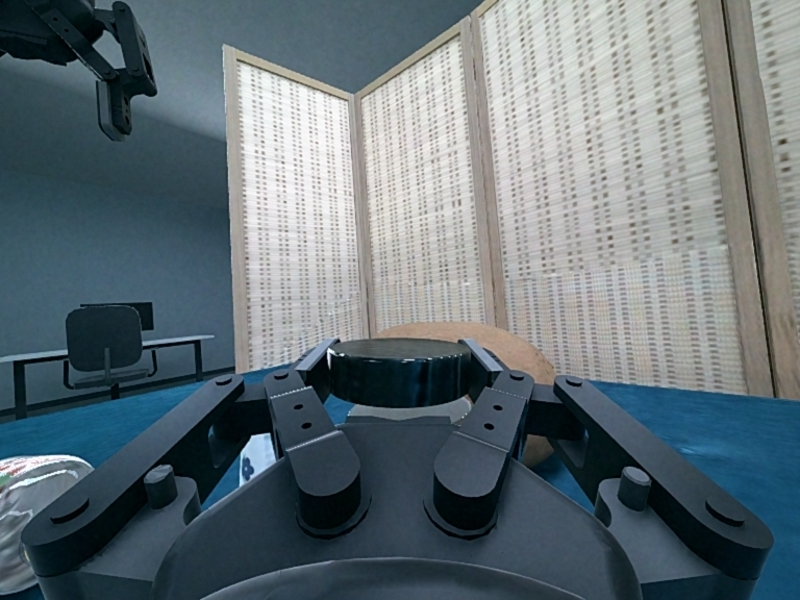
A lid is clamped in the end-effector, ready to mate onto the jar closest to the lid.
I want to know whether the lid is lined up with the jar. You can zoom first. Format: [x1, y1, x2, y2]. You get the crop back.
[270, 230, 530, 490]
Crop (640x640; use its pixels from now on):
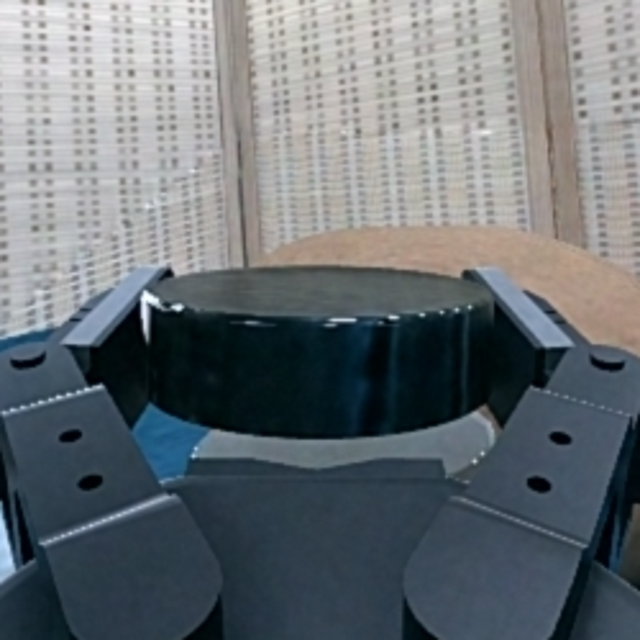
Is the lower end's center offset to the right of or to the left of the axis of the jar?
left
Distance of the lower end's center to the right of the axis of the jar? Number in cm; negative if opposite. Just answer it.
-0.4
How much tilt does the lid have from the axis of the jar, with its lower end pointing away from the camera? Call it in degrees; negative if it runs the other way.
1
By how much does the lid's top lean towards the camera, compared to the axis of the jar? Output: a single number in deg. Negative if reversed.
1
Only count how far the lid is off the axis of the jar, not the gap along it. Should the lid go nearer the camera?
No
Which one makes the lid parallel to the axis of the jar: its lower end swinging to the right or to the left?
right
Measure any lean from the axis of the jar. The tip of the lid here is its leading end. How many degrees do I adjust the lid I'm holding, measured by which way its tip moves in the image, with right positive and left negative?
5°
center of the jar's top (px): (342, 433)
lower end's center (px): (317, 377)
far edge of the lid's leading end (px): (316, 338)
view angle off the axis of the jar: 71°
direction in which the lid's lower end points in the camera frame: [-0.01, 1.00, -0.01]
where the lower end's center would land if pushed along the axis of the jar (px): (322, 440)
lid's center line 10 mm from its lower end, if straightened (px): (312, 324)
